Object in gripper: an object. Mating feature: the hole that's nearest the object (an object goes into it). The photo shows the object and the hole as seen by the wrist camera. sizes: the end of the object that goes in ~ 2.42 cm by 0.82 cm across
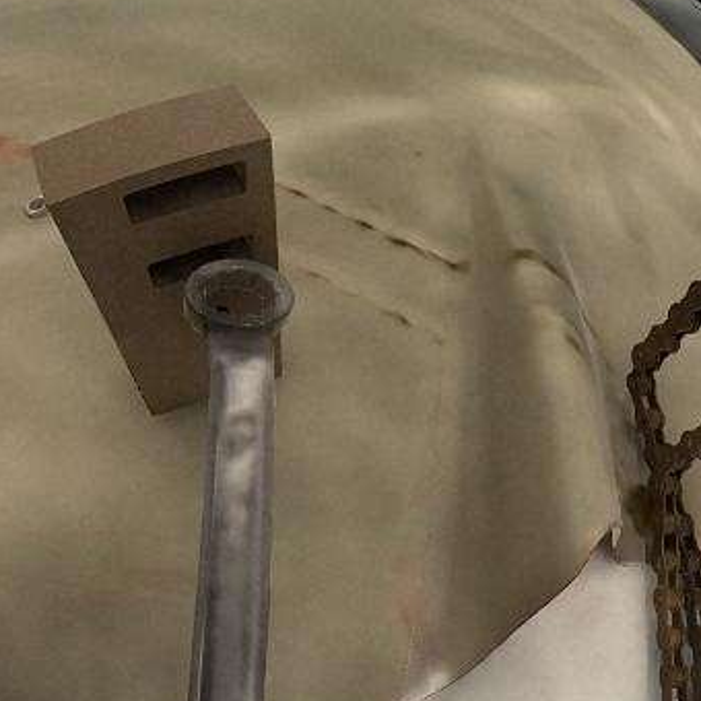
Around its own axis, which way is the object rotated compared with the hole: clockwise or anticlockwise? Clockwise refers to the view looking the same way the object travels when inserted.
clockwise

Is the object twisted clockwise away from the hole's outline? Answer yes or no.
Yes

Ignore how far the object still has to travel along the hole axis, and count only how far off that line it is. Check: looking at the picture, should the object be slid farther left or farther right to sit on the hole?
Farther left

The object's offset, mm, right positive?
6.8 mm

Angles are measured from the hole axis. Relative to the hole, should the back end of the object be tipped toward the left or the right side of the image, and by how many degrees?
Toward the right side, 20.0 degrees

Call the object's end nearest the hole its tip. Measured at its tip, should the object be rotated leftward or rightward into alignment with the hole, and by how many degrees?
Leftward, 20.0°
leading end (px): (238, 267)
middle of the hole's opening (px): (202, 261)
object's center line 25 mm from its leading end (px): (235, 358)
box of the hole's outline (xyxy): [146, 233, 255, 289]
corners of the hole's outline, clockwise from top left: (146, 265), (253, 233), (255, 259), (154, 289)
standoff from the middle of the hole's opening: 0.50 cm
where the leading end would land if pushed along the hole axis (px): (231, 252)
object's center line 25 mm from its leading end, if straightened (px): (276, 350)
